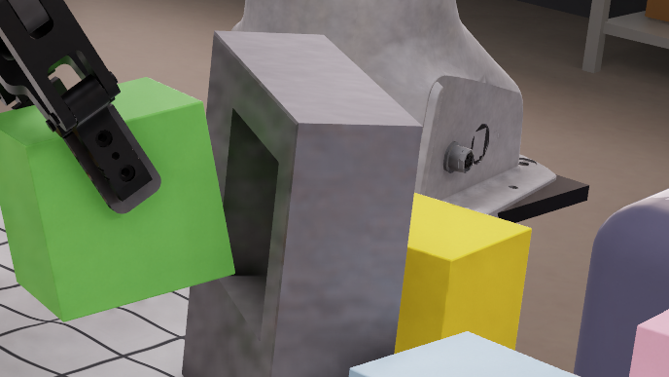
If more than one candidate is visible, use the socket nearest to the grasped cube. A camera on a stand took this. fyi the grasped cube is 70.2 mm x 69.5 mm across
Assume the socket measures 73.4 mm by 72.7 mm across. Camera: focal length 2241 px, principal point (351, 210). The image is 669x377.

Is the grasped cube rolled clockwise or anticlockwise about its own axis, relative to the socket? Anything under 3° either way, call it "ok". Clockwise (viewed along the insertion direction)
anticlockwise
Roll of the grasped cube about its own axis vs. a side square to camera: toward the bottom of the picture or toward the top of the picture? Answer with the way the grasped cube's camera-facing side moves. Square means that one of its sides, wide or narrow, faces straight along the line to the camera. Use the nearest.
down
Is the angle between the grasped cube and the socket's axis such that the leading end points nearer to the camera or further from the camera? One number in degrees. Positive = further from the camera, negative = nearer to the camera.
2.6
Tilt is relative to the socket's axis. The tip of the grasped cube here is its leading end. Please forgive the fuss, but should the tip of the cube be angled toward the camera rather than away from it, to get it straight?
Yes
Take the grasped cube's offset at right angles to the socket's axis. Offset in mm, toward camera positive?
-8.0 mm
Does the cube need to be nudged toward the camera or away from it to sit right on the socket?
Toward it
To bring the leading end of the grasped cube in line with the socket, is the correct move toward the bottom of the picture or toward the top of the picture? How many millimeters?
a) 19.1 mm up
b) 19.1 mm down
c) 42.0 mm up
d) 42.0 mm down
b
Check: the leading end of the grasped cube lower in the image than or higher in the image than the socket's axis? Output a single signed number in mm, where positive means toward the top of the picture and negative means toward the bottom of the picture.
19.1
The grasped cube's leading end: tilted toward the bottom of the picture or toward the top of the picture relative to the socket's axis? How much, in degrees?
up, 15.3°
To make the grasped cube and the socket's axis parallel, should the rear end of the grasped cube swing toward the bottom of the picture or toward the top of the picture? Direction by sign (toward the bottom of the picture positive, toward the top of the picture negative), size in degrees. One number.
-15.3
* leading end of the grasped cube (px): (190, 172)
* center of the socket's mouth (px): (246, 221)
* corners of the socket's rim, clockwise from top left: (232, 107), (278, 162), (260, 342), (216, 275)
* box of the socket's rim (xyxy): [216, 107, 278, 342]
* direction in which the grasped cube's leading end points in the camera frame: [0.91, -0.25, 0.33]
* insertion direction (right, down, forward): [0.95, 0.01, 0.30]
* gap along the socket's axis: 20.8 mm
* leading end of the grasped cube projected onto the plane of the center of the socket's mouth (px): (241, 173)
